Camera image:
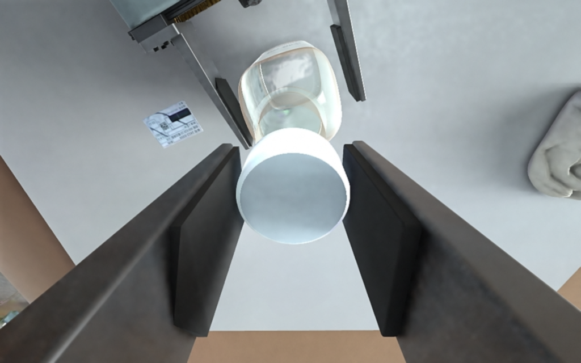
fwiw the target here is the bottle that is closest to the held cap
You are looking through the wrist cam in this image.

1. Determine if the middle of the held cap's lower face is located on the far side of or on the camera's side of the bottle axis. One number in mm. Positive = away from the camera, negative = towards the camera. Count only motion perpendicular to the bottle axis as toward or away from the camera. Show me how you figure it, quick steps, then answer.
Leading end at (293, 174), bottle at (290, 140)
Gap along the axis ≈ 23.1 mm
Pushed straight on, it lands at (292, 149)
Its miss has a component of 9.3 px away from the camera
Scale that way ≈ 1.98 px/mm
Offset = 9.3 / 1.98 = 4.7 mm
Answer: 4.7

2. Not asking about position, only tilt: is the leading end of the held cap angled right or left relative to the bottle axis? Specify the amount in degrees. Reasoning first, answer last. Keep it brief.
Leading end at (293, 174)
20 mm back along its center line: (293, 201)
If it were straight, that would be at (294, 205)
The difference has a component of 0.9 px left
At about 3.09 px/mm, that's 0.9 / 3.09 = 0.3 mm
Its tail end leans asin(0.3 / 20) = 1° that way, so its leading end points right
Answer: 1° right

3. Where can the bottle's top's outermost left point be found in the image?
(255, 141)

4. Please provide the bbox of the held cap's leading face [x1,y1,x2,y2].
[245, 127, 340, 212]

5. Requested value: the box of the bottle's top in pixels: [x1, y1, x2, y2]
[255, 104, 326, 170]

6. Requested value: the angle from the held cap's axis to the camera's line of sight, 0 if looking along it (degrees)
26

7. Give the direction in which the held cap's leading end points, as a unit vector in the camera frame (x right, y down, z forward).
[0.01, -0.47, 0.88]
